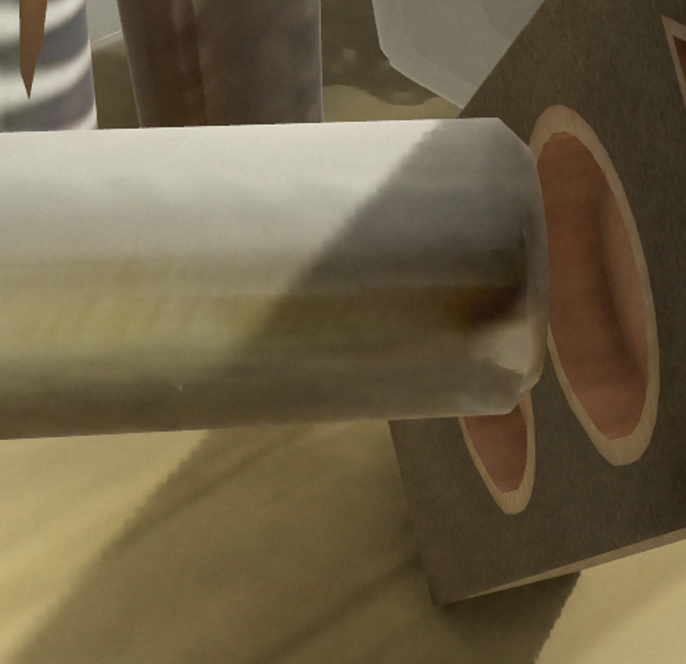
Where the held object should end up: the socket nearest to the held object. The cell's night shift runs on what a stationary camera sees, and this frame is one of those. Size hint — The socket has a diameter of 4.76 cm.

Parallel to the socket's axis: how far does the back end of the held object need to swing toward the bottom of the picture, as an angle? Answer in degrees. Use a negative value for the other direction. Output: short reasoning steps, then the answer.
Leading end at (527, 265)
50 mm back along its center line: (190, 278)
If it were straight, that would be at (200, 332)
The difference has a component of 55.3 px toward the top of the picture
At about 6.92 px/mm, that's 55.3 / 6.92 = 8.0 mm
Its back end leans asin(8.0 / 50) = 9° that way, so its leading end points toward the bottom of the picture
Answer: +9
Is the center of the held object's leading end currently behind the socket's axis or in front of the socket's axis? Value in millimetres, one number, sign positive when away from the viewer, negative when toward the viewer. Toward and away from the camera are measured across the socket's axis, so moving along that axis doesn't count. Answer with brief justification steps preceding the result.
Leading end at (527, 265), socket at (587, 288)
Gap along the axis ≈ 9.9 mm
Pushed straight in, it lands at (589, 252)
Its miss has a component of 9.7 px toward the viewer
Scale that way ≈ 2.07 px/mm
Offset = 9.7 / 2.07 = 4.7 mm
Answer: -4.7
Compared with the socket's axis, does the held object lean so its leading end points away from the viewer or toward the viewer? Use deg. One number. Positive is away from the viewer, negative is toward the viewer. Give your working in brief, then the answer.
If it were straight, the held object would be seen about 73° from end-on
It's seen about 81° from end-on
Its back end leans 81 - 73 = 8° away from the viewer, so its leading end points toward the viewer
Answer: -8
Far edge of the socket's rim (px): (541, 296)
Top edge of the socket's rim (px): (554, 132)
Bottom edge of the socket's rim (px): (619, 443)
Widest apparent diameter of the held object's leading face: 260 px
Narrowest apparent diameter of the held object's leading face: 43 px
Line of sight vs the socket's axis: 72°
